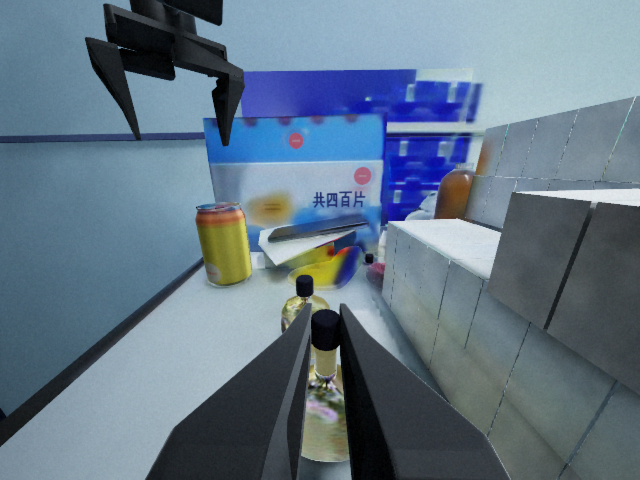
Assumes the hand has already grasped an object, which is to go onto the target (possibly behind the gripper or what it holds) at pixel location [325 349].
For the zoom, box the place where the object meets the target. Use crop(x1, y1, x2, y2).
crop(270, 300, 370, 400)
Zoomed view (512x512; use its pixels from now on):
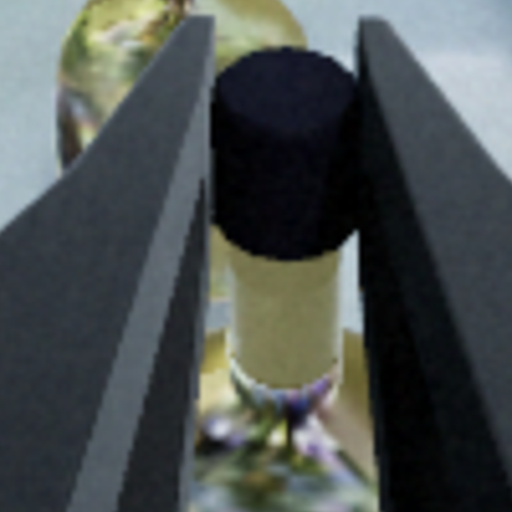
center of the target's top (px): (284, 250)
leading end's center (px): (286, 209)
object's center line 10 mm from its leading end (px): (287, 120)
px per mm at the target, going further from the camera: 7.9
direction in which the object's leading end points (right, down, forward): [0.00, 0.97, 0.24]
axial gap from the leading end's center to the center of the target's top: 5.8 mm
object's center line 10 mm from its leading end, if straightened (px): (285, 126)
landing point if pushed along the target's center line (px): (287, 255)
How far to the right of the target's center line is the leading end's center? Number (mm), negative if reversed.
+0.2
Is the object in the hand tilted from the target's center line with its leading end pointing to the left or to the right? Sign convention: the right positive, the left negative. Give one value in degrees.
-1
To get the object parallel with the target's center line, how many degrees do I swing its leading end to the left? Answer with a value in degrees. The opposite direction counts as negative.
-1
